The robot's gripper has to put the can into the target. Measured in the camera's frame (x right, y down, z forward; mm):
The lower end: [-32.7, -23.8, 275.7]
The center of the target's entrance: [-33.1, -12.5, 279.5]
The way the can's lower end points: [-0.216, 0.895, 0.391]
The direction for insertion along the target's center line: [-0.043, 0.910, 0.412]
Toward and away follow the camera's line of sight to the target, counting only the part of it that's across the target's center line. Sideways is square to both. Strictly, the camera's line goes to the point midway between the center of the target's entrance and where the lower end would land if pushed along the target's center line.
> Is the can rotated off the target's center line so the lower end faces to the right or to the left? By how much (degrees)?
10° left
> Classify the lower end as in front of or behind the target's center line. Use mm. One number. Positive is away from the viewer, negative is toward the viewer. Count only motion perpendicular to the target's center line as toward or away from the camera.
1.2
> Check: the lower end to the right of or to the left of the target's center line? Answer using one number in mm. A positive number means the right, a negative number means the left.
0.0
